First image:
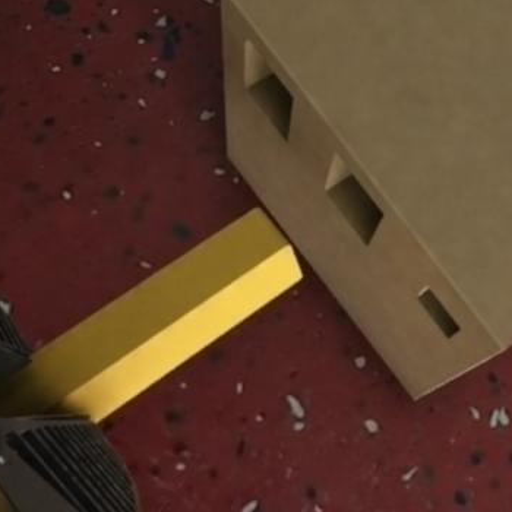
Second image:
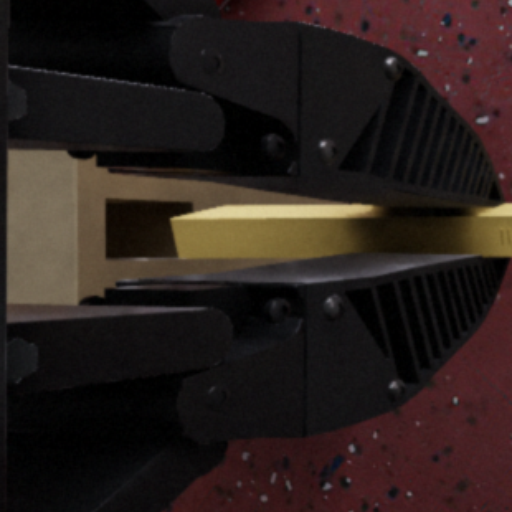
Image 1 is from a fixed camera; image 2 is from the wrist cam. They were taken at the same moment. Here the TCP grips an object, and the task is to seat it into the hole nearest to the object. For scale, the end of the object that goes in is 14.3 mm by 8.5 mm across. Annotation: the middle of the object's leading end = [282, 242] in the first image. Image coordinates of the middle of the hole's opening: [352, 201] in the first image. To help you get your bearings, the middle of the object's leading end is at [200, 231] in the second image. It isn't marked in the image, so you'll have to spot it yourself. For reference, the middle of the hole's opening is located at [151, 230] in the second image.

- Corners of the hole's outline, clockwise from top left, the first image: [334, 151], [383, 214], [367, 247], [324, 190]
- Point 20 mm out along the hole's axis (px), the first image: [253, 266]
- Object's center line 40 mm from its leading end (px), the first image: [57, 395]
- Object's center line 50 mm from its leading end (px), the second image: [424, 229]
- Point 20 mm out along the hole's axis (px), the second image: [231, 229]
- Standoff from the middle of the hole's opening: 14.4 mm
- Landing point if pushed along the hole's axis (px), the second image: [143, 231]
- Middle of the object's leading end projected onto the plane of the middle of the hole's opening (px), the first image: [352, 197]

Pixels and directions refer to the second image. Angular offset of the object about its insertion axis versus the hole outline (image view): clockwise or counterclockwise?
counterclockwise

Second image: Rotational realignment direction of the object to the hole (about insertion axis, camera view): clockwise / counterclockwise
clockwise

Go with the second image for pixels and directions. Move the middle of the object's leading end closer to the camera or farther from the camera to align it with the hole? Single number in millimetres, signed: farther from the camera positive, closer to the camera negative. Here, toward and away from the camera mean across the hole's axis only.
+1.7

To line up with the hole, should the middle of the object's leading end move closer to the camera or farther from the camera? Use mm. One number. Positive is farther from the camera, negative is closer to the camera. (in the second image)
+1.7

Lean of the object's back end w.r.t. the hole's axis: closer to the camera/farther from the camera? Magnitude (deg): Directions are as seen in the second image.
Farther, 5°

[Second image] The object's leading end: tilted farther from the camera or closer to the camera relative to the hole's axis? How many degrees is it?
Closer, 5°

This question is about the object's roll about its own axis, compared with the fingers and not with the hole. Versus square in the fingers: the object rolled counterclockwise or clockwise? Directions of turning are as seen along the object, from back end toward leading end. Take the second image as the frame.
Counterclockwise
